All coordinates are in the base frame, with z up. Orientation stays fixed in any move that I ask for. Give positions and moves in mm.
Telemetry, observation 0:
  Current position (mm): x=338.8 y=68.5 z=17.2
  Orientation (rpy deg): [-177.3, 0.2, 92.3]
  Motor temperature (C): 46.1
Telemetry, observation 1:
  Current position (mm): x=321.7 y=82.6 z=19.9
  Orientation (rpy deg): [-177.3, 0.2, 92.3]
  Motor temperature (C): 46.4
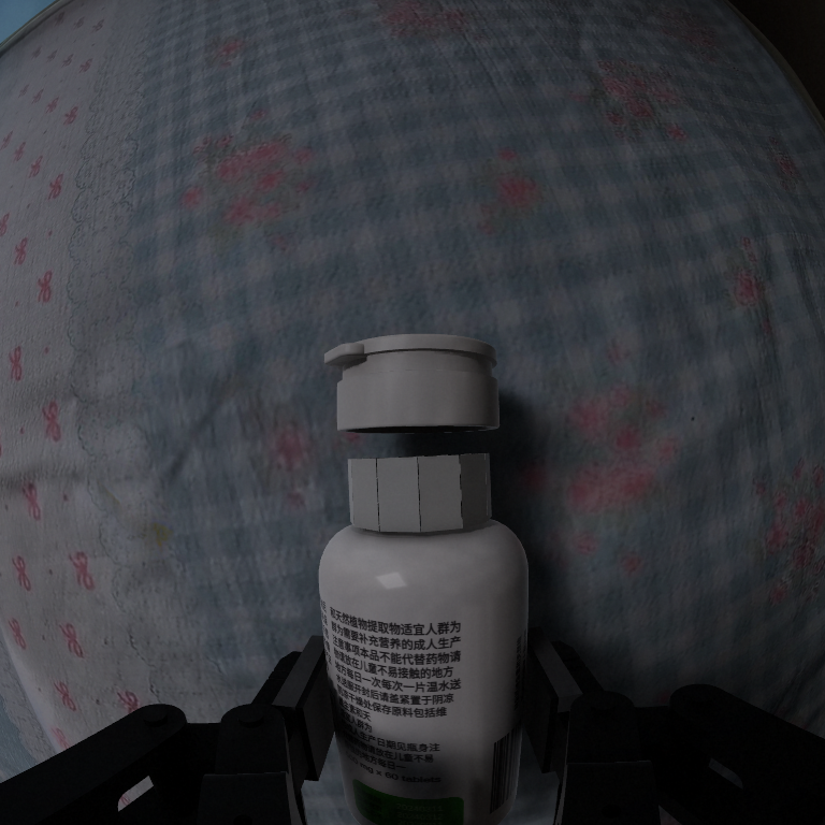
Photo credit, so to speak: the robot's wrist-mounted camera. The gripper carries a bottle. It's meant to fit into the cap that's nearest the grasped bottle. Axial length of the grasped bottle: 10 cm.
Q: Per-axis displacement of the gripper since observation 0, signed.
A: x=-17.1 y=14.1 z=2.7

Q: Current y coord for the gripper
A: 82.6

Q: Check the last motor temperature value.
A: 46.4 C
